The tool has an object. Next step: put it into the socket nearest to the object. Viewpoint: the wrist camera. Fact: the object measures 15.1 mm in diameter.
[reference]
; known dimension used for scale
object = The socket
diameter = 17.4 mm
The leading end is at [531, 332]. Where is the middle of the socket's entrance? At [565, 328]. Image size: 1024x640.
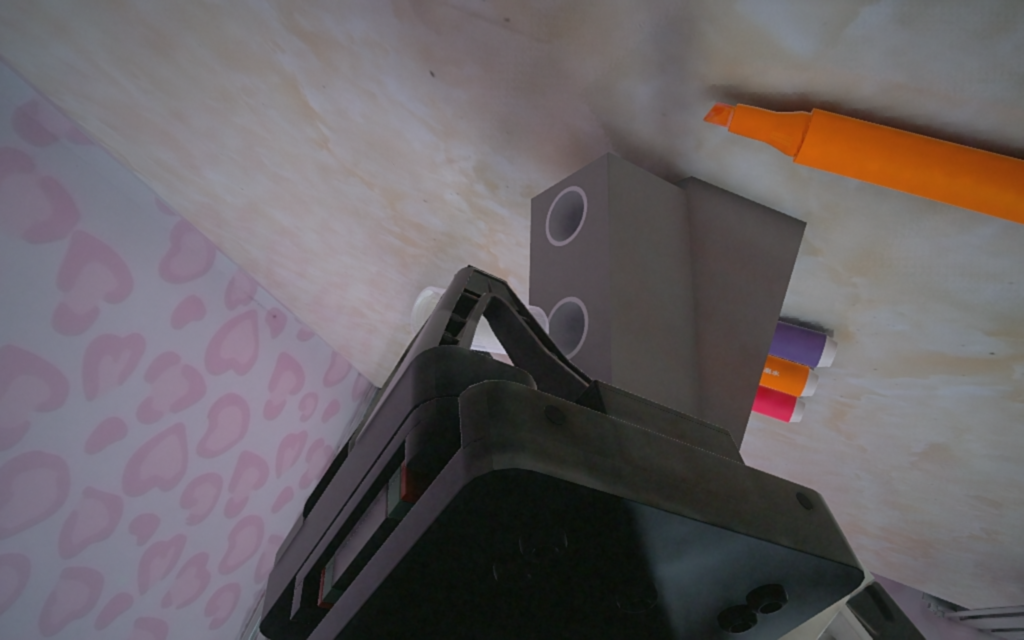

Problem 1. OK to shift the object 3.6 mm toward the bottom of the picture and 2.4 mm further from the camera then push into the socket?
Not yet. That move goes the wrong way. Swing the object's rear end 4° toward the top of the picture and 4° further from the camera, pivoting on its leading end. Move the object 3.6 mm toward the top of the picture and 2.4 mm further from the camera. Then guide it straight in.
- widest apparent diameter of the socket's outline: 56 px
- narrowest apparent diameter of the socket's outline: 35 px
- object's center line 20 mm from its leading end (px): [476, 323]
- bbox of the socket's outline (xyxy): [547, 301, 584, 356]
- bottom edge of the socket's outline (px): [557, 356]
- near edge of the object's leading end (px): [548, 336]
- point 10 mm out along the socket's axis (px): [540, 321]
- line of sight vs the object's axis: 50°
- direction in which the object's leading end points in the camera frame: [0.78, 0.13, 0.62]
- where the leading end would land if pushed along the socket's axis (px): [567, 341]
